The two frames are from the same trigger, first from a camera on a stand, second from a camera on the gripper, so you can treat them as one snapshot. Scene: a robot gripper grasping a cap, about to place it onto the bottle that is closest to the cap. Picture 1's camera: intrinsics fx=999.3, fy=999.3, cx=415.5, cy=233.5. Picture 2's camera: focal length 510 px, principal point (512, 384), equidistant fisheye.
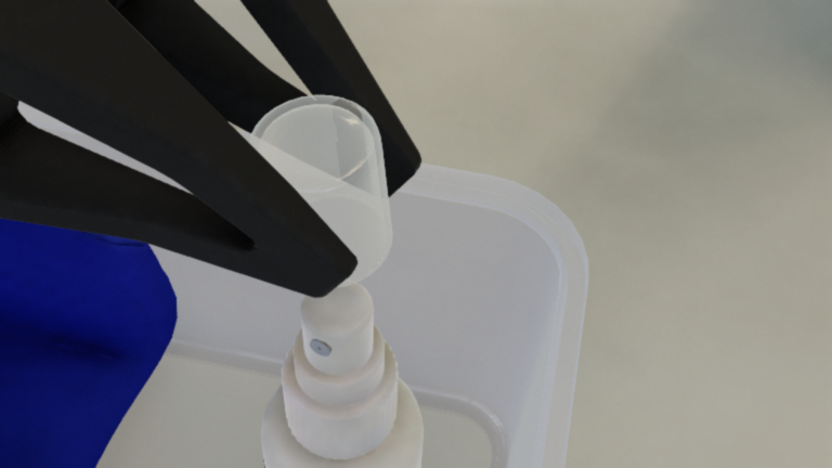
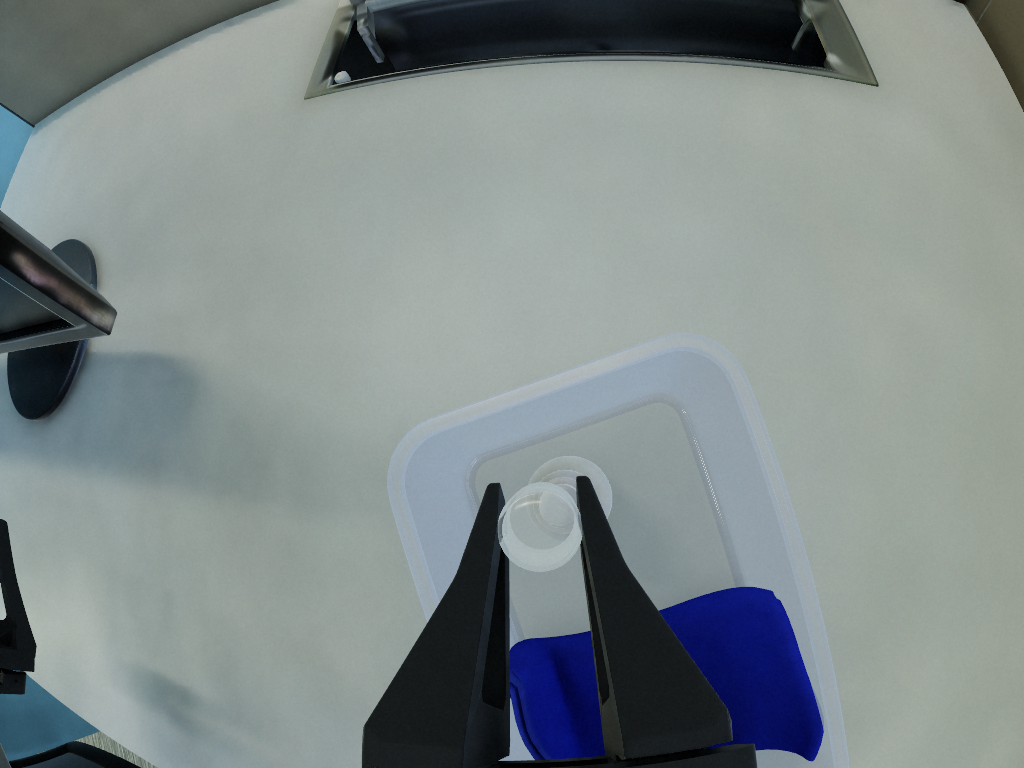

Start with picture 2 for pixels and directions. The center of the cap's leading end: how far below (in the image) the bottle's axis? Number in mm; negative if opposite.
3.1

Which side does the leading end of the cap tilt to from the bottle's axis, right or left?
left

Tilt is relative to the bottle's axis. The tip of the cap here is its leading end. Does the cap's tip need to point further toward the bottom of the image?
Yes

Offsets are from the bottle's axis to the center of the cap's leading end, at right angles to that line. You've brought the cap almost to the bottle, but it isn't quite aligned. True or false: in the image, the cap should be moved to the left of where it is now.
False

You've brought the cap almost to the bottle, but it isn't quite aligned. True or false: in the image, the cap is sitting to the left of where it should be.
True
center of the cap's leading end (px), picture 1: (333, 240)
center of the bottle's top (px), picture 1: (336, 304)
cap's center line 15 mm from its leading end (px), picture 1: (322, 187)
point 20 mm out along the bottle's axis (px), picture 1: (333, 235)
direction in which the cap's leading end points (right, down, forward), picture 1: [0.05, 0.60, 0.80]
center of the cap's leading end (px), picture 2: (542, 517)
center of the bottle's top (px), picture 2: (559, 505)
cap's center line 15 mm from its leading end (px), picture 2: (540, 524)
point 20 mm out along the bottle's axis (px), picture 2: (554, 509)
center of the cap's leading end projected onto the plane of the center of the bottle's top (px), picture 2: (546, 514)
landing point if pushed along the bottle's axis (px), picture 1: (335, 282)

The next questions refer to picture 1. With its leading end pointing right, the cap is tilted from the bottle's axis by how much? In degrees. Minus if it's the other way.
5
